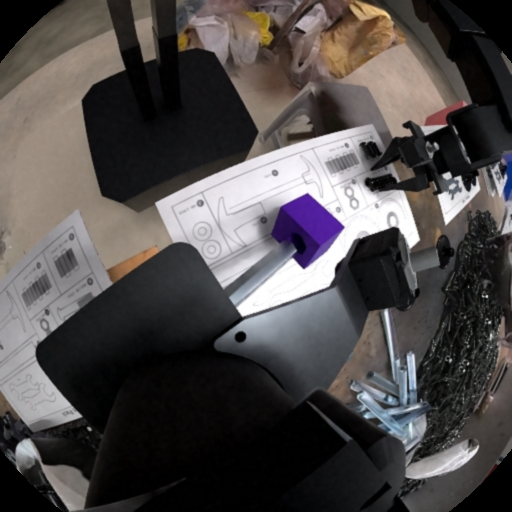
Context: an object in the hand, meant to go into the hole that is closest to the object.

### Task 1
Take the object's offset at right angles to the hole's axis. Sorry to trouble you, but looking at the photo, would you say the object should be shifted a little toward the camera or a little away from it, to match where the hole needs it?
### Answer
toward
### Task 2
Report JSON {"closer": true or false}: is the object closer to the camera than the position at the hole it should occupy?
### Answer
{"closer": false}
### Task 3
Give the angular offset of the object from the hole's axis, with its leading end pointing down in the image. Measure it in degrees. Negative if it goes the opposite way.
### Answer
-6
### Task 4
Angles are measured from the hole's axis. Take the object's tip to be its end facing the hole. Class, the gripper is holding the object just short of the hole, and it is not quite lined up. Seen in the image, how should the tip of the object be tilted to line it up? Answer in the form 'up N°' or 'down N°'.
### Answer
down 6°
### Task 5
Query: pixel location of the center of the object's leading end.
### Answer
(289, 248)
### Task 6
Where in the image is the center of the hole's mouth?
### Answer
(296, 243)
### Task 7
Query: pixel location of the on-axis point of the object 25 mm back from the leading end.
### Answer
(272, 263)
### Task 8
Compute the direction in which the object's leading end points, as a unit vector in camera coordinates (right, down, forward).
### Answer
[0.69, -0.54, 0.49]
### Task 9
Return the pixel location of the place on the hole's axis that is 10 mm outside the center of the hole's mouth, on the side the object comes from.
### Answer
(288, 248)
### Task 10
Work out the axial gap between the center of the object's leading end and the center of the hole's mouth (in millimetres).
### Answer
5
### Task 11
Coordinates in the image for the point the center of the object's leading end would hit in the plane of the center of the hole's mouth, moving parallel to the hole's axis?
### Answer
(292, 245)
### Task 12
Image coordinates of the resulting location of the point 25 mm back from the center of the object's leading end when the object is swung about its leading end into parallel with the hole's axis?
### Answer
(269, 261)
